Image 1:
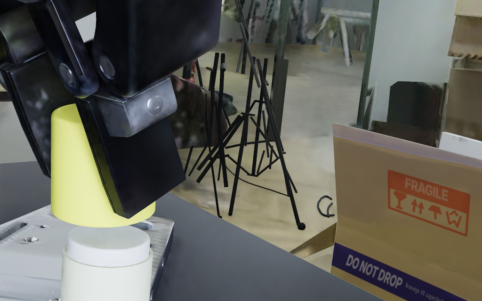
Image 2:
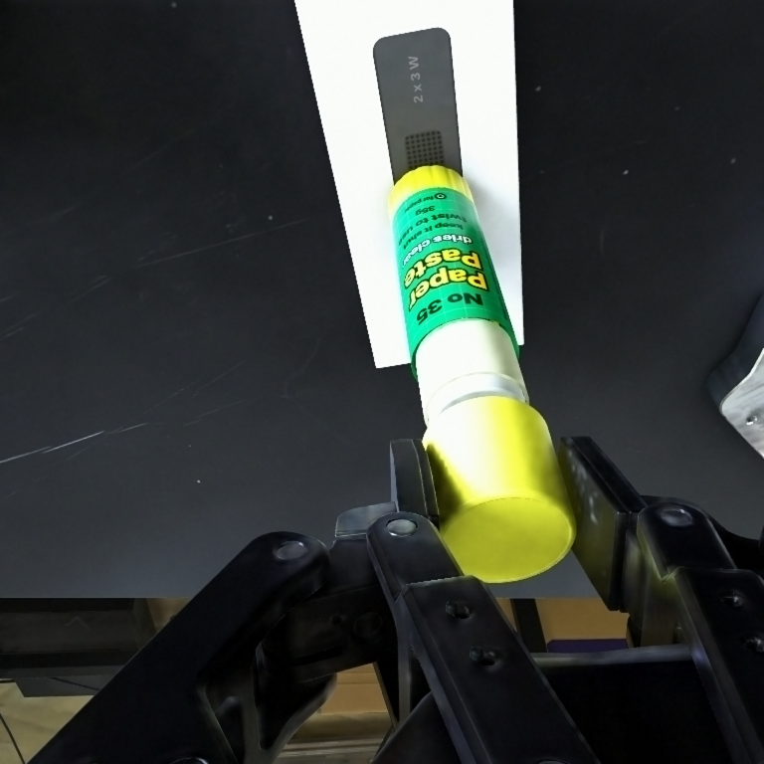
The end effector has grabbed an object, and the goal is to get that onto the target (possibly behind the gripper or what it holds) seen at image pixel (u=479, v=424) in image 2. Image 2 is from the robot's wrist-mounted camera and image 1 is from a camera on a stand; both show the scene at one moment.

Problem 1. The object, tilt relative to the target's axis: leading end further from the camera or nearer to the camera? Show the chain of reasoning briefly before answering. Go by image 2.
Leading end at (485, 444)
20 mm back along its center line: (498, 508)
If it were straight, that would be at (500, 512)
The difference has a component of 3.9 px nearer to the camera
At about 2.74 px/mm, that's 3.9 / 2.74 = 1.4 mm
Its back end leans asin(1.4 / 20) = 4° that way, so its leading end points further from the camera
Answer: Further
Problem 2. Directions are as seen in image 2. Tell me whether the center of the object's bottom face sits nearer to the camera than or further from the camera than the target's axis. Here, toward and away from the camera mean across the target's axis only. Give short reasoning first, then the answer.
Image 2: leading end at (485, 444), target at (479, 424)
Image 1: leading end at (103, 208), target at (109, 235)
Let g be the gap along the axis, d the offset away from image 2's camera, and s the offset to the right in image 2
s ≈ 0.2 mm
In image 2 it looks 4.8 mm out along the axis: 0.74 g + 0.67 d = 4.8
In image 1 it looks -2.1 mm across the axis (right is positive): 0.65 d - 0.76 s = -2.1
Solving: g = 9.2 mm, d = -3.0 mm
Answer: Nearer
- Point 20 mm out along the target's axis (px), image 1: (113, 171)
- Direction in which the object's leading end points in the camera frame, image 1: [-0.07, 0.96, 0.28]
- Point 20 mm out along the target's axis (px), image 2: (494, 487)
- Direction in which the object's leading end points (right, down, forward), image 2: [-0.04, -0.63, 0.77]
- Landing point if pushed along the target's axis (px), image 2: (478, 416)
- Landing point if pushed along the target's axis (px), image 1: (102, 237)
